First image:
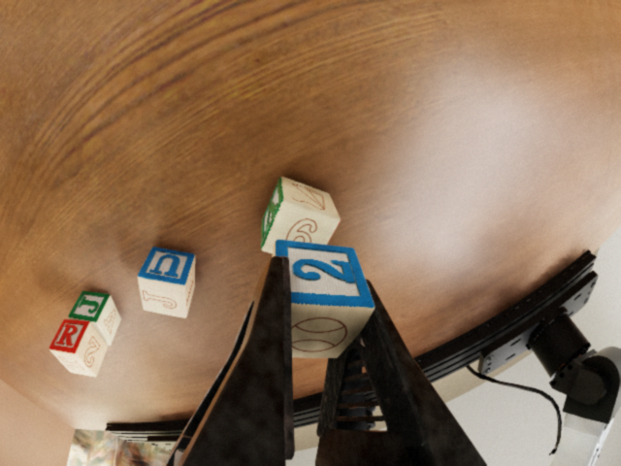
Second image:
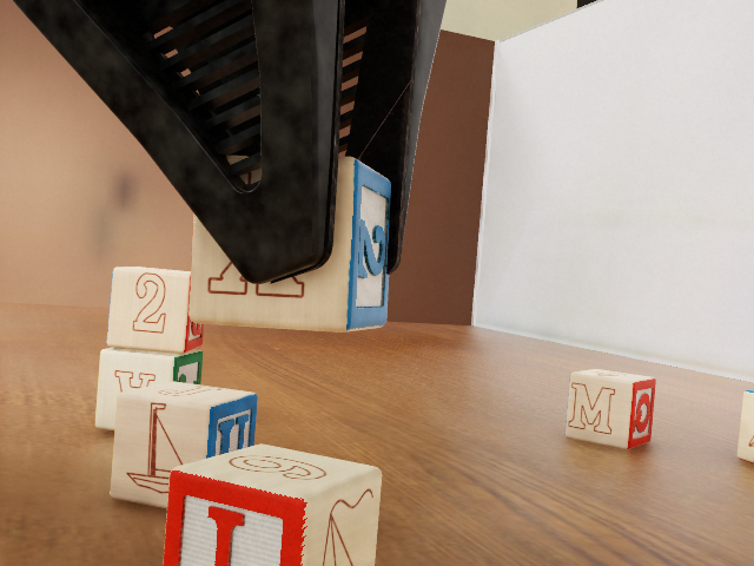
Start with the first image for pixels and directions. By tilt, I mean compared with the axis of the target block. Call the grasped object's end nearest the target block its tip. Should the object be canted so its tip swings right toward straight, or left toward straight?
Left

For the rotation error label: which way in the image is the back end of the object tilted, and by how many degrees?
Left, 2°

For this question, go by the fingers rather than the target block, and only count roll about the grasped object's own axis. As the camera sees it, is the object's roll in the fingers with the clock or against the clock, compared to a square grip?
against the clock

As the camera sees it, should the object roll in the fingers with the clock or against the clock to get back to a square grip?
with the clock

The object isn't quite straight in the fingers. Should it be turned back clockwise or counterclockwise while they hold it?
It should be turned back clockwise, 12 degrees.

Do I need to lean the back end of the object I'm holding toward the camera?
Yes.

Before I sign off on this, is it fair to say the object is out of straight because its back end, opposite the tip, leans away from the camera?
Yes

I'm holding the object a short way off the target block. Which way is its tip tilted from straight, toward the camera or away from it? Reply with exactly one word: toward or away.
toward

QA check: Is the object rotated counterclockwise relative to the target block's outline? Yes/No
Yes

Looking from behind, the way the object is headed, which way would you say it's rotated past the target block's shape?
Counterclockwise.

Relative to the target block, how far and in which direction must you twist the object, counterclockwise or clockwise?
Twist it 13° clockwise.
